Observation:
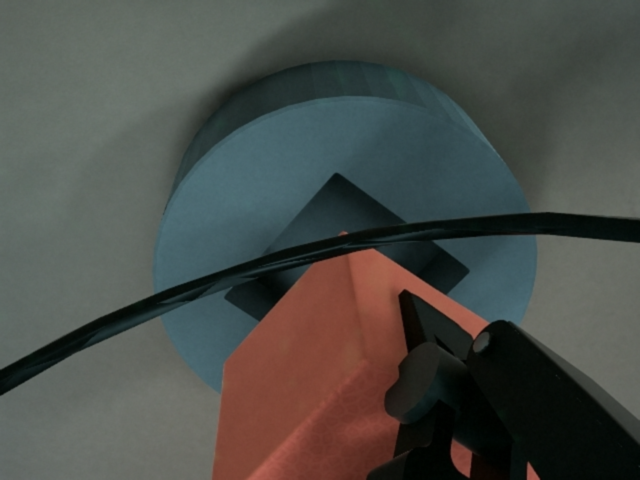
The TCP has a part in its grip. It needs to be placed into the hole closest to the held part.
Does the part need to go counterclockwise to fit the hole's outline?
No

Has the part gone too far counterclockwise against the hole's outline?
Yes

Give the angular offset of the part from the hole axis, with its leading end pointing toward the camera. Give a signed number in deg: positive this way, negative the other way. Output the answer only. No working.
1.2

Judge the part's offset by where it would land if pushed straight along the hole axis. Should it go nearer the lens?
Yes

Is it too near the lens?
No

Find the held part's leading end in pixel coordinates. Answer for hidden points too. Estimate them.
(357, 344)

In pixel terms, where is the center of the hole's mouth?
(347, 284)

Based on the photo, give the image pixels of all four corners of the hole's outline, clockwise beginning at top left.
(337, 168), (471, 270), (355, 382), (222, 298)

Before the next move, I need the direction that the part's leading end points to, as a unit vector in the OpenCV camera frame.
[-0.06, -0.49, 0.87]

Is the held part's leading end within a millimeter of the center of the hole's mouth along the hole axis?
no

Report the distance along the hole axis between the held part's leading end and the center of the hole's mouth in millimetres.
29.3 mm

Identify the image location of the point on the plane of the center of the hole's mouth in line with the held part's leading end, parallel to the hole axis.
(349, 294)

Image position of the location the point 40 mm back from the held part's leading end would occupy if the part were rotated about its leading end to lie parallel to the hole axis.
(373, 434)

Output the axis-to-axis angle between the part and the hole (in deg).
1.2°

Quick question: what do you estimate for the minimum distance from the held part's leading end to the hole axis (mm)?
4.1 mm
